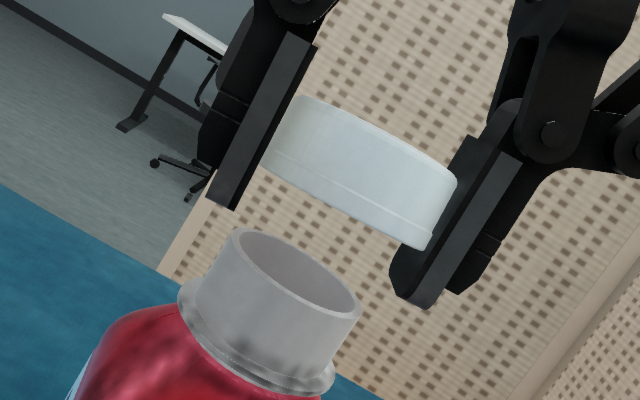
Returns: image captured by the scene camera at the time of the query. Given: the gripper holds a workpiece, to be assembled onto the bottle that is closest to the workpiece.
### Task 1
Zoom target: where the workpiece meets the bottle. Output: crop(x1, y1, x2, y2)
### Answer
crop(180, 50, 510, 380)
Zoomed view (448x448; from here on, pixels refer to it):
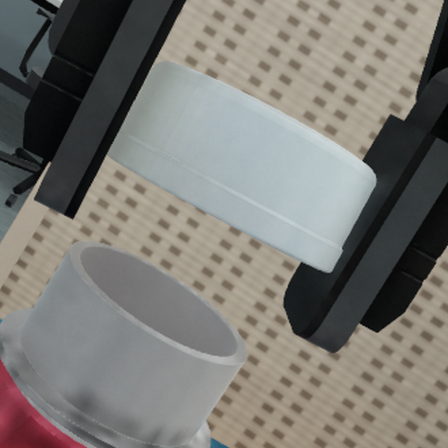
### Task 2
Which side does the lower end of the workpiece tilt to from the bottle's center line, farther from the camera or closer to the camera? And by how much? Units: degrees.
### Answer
8° closer
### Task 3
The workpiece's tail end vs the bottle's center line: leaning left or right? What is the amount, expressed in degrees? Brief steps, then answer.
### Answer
Lower end at (217, 212)
10 mm back along its center line: (246, 157)
If it were straight, that would be at (251, 160)
The difference has a component of 5.4 px left
At about 6.34 px/mm, that's 5.4 / 6.34 = 0.9 mm
Its tail end leans asin(0.9 / 10) = 5° that way, so its lower end points right
So: 5° left
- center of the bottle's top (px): (160, 298)
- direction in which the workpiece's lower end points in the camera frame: [-0.47, 0.88, 0.04]
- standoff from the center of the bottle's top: 17.0 mm
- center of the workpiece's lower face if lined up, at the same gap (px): (216, 212)
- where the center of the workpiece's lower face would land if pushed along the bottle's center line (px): (161, 299)
